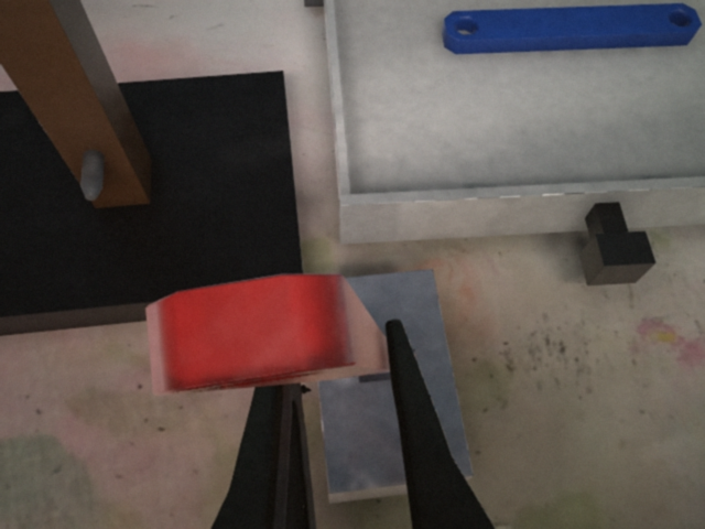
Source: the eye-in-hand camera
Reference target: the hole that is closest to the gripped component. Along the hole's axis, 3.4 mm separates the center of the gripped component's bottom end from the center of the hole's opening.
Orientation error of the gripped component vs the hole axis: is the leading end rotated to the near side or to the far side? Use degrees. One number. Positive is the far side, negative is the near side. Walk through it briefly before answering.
Leading end at [363, 361]
50 mm back along its center line: [349, 358]
If it were straight, that would be at [370, 304]
The difference has a component of 53.7 px to the near side
At about 3.6 px/mm, that's 53.7 / 3.6 = 14.9 mm
Its back end leans asin(14.9 / 50) = 17° that way, so its leading end points to the far side
Answer: 17
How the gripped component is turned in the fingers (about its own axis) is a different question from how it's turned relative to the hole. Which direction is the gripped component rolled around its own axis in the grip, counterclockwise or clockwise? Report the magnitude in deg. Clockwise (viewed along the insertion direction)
1° counterclockwise
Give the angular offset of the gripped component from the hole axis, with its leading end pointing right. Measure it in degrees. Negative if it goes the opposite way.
3
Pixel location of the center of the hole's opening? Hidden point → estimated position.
[387, 365]
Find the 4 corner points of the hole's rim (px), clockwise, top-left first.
[355, 355], [415, 348], [420, 376], [359, 383]
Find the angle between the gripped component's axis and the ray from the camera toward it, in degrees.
4
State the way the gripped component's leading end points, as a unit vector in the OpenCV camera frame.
[0.09, 0.17, 0.98]
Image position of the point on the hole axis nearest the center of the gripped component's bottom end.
[388, 362]
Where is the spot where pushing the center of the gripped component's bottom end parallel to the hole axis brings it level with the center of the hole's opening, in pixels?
[362, 364]
